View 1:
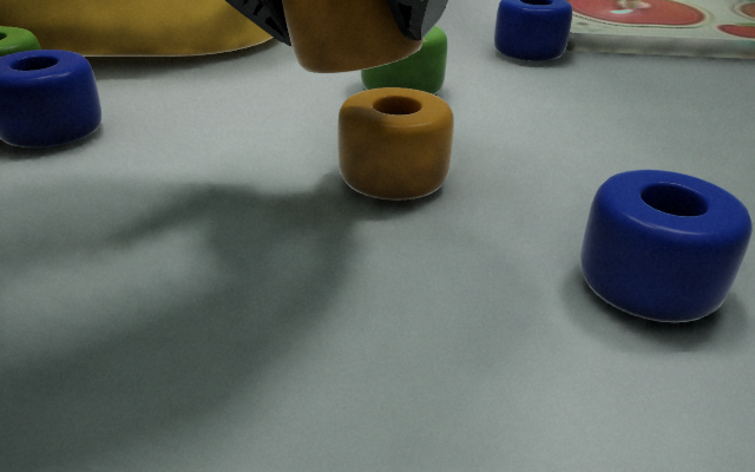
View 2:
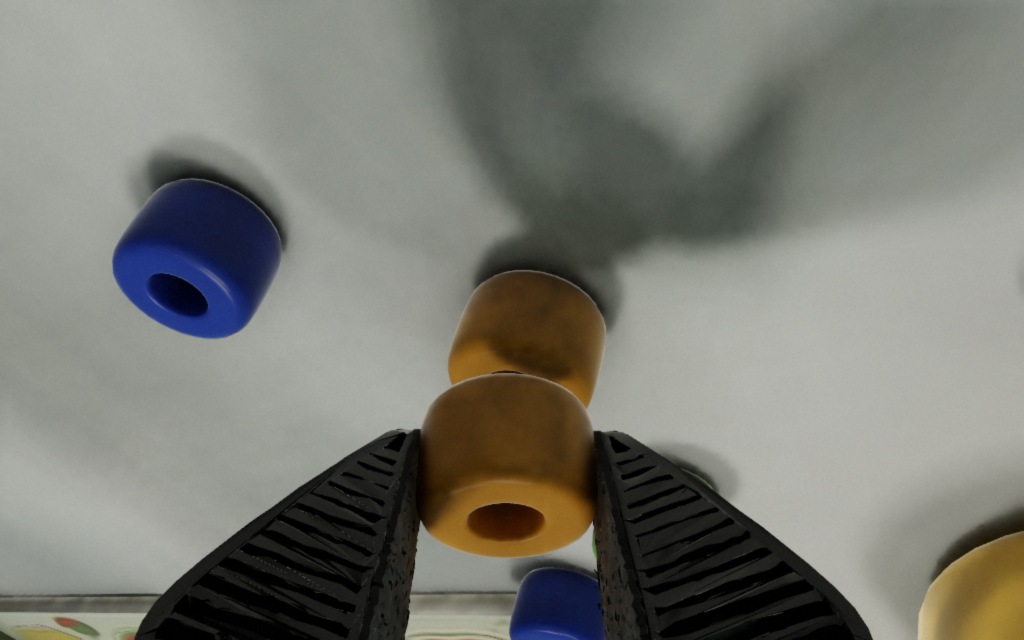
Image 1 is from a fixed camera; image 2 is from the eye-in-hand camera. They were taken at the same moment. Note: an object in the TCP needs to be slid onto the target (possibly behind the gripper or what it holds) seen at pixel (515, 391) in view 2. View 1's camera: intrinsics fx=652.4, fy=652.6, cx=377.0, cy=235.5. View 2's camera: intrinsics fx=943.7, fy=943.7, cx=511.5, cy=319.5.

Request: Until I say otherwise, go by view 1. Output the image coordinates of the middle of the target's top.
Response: x=396, y=104
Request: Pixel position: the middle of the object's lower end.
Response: x=362, y=59
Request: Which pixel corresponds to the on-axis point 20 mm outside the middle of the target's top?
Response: x=400, y=18
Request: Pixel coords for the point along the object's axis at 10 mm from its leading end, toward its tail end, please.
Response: x=353, y=10
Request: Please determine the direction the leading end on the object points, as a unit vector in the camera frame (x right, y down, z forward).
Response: [0.17, 0.89, 0.43]
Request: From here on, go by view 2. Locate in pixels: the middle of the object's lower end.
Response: x=507, y=417
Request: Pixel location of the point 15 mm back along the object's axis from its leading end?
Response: x=506, y=498
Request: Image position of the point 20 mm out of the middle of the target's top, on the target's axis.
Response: x=487, y=485
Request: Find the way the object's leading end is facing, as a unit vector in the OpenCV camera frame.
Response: [0.01, -0.77, 0.64]
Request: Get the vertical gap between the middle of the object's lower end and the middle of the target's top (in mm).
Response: 13.6 mm
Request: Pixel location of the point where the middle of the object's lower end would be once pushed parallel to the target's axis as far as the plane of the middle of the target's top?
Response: x=526, y=353
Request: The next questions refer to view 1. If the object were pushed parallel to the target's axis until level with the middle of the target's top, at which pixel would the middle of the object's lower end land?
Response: x=361, y=119
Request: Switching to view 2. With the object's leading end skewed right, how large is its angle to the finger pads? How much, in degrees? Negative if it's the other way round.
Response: 0
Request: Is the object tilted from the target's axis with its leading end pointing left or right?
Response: left
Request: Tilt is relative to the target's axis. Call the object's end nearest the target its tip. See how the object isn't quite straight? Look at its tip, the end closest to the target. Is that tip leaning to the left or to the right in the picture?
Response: Left
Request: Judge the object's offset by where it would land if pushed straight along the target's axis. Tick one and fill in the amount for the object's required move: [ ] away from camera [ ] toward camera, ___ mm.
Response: Away from camera, 12.2 mm
